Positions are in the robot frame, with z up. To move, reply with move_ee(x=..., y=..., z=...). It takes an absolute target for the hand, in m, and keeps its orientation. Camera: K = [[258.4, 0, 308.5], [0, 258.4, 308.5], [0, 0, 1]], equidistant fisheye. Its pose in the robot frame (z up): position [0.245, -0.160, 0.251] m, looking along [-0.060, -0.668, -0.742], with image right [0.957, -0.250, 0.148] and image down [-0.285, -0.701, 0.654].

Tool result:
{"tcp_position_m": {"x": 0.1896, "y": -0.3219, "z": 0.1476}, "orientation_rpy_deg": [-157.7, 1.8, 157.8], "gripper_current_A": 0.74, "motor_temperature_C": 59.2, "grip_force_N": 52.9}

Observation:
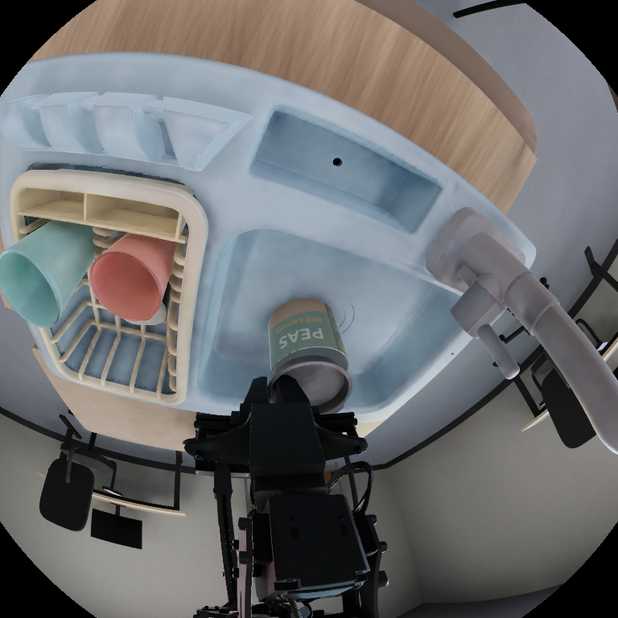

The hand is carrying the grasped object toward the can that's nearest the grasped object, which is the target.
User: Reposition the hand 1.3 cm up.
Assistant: move_ee(x=0.1896, y=-0.3219, z=0.1606)
